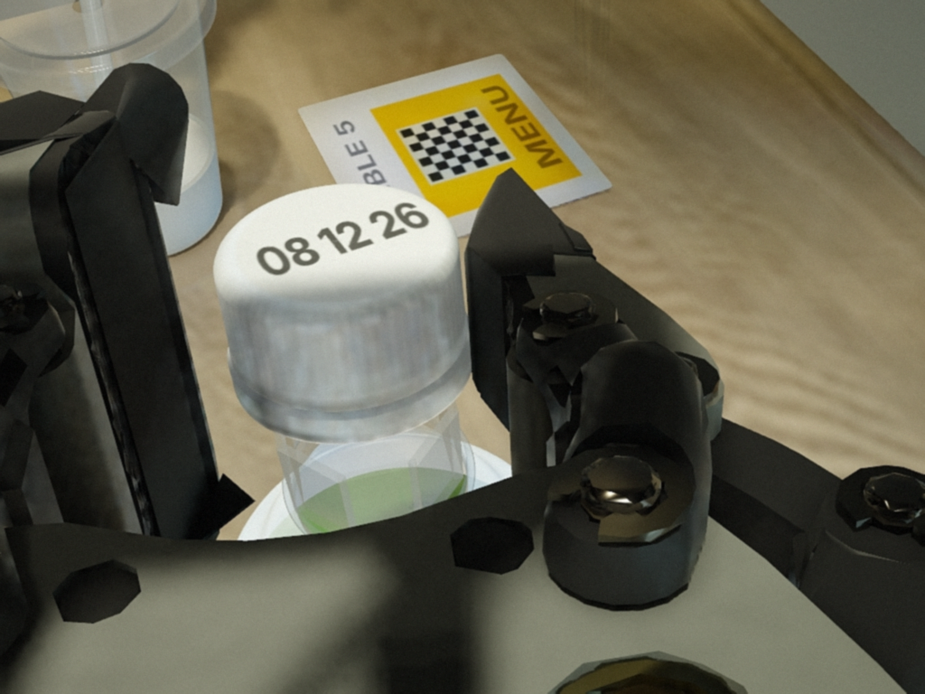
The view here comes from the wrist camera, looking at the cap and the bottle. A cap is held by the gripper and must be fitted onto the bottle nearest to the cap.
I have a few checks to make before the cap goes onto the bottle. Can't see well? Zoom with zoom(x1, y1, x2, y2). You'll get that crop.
zoom(140, 150, 530, 540)
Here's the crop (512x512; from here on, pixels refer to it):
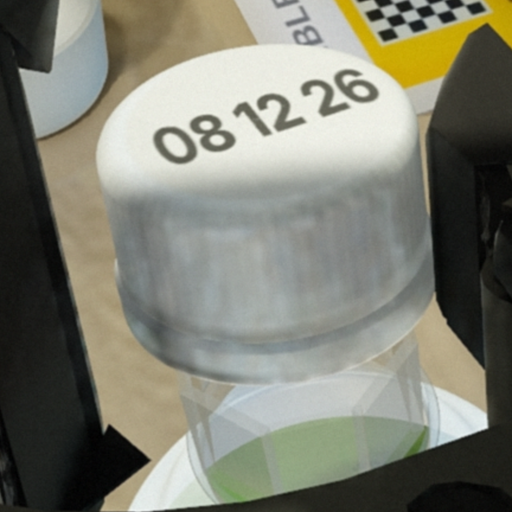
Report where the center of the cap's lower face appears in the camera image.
x=282, y=288
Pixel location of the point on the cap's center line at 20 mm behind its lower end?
x=257, y=127
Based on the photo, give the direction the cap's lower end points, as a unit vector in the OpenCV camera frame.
[0.06, 0.77, 0.63]
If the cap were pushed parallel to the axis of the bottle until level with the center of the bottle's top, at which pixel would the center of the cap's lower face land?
x=287, y=316
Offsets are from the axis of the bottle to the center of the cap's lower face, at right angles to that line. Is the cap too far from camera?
Yes
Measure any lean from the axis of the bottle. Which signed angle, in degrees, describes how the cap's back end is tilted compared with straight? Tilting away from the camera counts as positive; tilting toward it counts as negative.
+11°
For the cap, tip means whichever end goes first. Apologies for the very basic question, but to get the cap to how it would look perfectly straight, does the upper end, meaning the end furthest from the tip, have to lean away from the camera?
No
